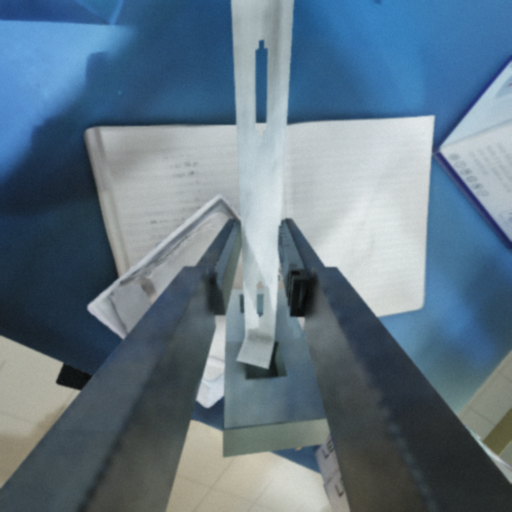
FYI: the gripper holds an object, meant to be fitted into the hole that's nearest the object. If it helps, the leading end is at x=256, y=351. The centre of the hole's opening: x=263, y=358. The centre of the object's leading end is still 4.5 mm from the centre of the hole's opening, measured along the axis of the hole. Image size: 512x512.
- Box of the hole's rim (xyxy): [242, 341, 287, 379]
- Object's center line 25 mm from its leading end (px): x=256, y=320
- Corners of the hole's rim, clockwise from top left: x=242, y=343, x=278, y=341, x=287, y=376, x=245, y=379
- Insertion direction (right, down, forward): [-0.08, 0.89, 0.46]
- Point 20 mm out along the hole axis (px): x=266, y=336
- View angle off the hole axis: 35 deg
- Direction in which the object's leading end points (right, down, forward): [0.01, 0.89, 0.45]
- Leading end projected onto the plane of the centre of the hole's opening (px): x=255, y=355
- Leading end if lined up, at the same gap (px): x=264, y=353
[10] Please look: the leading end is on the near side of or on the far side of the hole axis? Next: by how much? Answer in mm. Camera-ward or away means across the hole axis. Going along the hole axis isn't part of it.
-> 0.9 mm to the far side
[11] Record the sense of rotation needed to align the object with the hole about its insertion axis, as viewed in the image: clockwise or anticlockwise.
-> anticlockwise
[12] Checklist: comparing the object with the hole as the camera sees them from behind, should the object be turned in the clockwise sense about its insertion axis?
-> No
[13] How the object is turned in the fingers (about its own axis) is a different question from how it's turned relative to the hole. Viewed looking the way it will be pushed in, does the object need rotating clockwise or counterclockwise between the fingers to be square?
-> counterclockwise
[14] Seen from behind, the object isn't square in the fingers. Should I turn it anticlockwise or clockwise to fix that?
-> anticlockwise
